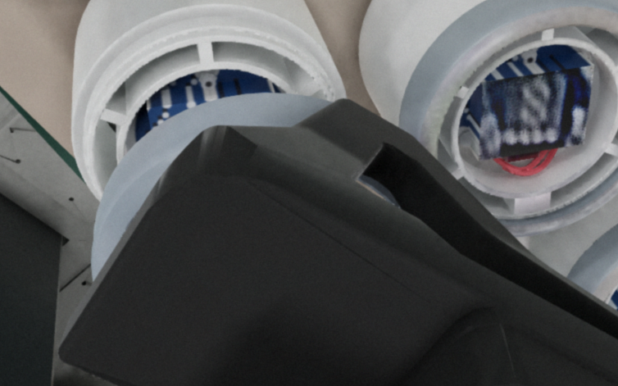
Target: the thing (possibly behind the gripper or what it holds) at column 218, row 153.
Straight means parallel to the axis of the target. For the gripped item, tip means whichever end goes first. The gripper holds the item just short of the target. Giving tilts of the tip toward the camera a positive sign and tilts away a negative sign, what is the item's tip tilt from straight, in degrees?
-3°
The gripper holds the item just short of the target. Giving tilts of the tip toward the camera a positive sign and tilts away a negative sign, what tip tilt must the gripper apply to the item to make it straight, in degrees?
+3°
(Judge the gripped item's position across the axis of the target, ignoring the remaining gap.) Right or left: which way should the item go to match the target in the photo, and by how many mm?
Left, 5.6 mm
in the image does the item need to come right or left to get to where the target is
left
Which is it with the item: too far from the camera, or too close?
Too far from the camera, 1.5 mm.
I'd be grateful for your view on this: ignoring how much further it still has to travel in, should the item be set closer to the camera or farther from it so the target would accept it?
closer
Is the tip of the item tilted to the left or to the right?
The tip is tilted to the right.
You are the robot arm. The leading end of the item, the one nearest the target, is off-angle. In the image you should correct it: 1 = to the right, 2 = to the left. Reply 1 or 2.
2
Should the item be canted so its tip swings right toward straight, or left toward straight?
Left
